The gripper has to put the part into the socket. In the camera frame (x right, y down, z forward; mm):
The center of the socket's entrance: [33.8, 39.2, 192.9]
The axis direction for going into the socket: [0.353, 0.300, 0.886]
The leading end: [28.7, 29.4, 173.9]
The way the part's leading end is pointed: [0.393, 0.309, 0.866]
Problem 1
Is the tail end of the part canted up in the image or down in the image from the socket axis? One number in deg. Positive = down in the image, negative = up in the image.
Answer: -1
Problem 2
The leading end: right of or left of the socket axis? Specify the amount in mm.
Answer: Right, 2.7 mm
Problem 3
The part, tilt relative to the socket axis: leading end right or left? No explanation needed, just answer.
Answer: Right
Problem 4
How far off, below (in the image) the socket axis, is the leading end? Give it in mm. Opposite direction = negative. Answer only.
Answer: -3.1
